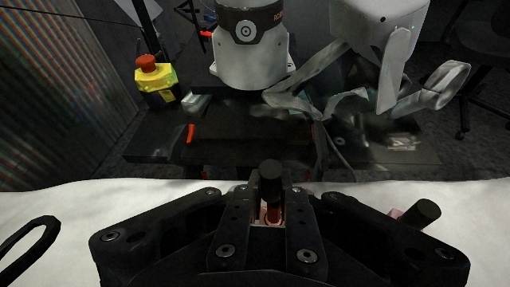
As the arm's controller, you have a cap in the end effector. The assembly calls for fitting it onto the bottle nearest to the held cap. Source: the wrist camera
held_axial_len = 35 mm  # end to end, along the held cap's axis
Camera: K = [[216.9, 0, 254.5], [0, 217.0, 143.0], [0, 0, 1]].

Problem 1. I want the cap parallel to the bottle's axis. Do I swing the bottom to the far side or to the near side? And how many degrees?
near side, 0.1°
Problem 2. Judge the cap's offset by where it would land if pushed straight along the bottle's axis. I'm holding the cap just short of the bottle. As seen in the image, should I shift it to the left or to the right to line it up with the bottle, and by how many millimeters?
To the right, 3 mm
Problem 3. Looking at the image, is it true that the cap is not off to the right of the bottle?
Yes
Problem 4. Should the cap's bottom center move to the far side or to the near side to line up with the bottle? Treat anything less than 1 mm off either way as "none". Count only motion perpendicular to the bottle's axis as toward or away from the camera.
near side
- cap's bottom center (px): (270, 193)
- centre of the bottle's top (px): (274, 203)
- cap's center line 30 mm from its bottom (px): (270, 172)
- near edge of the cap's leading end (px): (270, 203)
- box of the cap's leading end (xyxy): [260, 184, 281, 203]
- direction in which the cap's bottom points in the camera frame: [0.06, 0.66, 0.75]
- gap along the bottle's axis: 0.013 m
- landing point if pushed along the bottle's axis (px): (270, 200)
